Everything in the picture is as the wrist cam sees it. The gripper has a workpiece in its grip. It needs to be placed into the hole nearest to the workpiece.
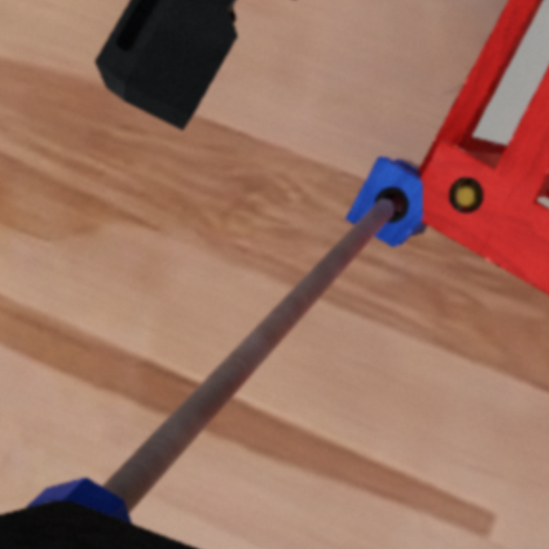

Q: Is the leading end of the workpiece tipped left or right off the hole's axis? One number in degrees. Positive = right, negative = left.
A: 1

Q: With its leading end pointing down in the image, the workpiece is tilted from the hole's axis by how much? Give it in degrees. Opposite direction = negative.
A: -14

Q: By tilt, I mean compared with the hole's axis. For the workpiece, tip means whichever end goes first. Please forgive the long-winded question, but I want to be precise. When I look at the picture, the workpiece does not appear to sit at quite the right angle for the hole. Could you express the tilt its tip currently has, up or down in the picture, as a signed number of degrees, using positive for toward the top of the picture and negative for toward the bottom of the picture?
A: +14°

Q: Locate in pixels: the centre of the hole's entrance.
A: [391, 204]

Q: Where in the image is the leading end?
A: [388, 204]

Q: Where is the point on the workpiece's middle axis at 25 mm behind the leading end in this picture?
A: [357, 238]

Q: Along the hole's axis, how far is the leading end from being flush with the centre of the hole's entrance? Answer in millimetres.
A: Hard to tell when looking along the axis: roughly 0 to 14 mm. A side view would settle it.

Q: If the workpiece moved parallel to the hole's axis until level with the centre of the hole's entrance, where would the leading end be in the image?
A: [392, 203]
